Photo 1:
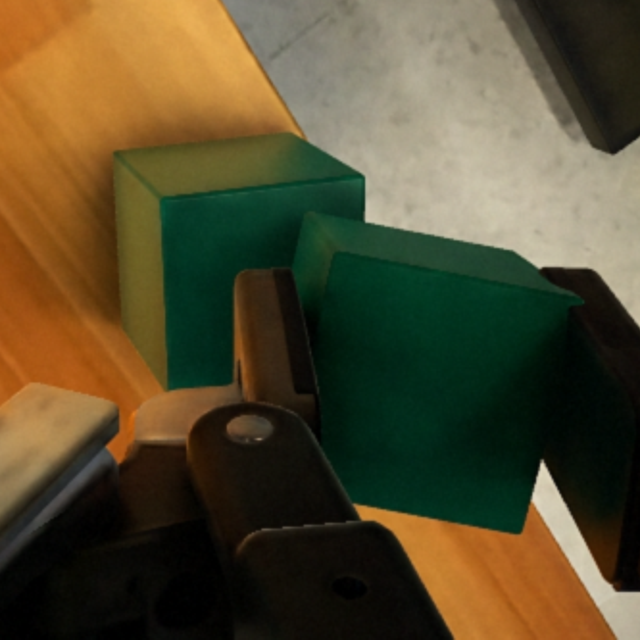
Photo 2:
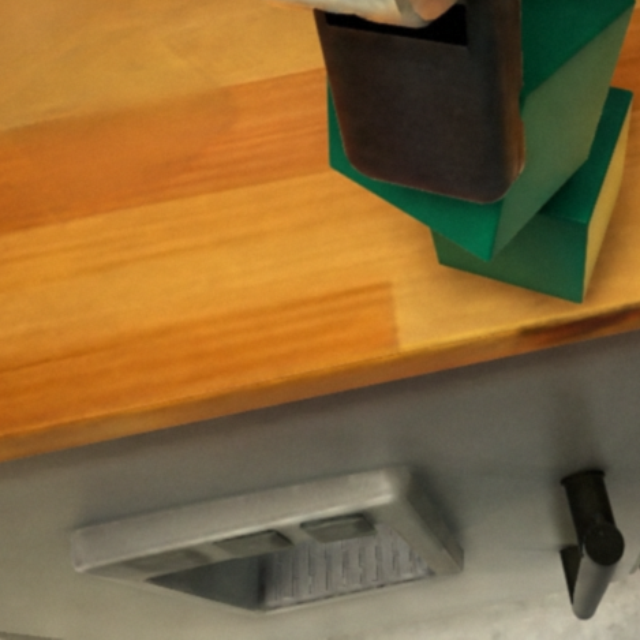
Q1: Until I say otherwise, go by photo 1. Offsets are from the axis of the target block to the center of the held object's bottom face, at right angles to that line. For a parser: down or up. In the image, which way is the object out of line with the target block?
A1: down
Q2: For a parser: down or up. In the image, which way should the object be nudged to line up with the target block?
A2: up
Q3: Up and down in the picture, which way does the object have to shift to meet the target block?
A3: Up
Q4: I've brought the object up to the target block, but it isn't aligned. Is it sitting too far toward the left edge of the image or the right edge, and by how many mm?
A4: The right edge, 14 mm
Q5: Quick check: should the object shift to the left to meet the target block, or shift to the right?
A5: It should shift to the left.
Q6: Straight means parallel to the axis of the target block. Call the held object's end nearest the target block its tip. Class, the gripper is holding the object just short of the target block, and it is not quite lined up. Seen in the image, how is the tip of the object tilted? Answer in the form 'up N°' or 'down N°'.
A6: down 7°
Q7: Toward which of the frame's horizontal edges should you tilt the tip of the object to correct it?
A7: Toward the top edge
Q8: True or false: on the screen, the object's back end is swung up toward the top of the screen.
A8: True
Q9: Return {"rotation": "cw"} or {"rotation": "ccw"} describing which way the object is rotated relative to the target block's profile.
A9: {"rotation": "cw"}
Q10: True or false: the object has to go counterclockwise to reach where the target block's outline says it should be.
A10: True.
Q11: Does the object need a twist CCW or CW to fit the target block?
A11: It needs a 15° twist CCW.
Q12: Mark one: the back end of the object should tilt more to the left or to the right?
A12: right
